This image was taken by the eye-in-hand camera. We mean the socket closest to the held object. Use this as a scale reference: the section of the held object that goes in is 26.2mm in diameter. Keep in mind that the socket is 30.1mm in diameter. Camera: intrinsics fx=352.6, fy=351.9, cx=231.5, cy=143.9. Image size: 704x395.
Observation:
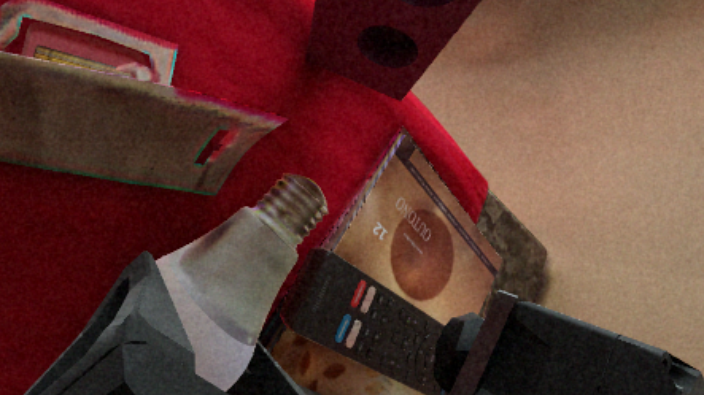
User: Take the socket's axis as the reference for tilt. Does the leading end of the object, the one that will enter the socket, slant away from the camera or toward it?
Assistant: toward
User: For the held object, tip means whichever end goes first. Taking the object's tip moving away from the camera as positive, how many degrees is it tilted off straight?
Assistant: -4.6°
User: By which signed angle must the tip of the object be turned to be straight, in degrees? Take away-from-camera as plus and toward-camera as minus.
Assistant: +4.6°
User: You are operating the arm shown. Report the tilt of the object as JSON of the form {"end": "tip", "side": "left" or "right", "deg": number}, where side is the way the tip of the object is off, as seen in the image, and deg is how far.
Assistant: {"end": "tip", "side": "right", "deg": 13.5}
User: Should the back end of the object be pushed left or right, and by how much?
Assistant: Right, 13.5°
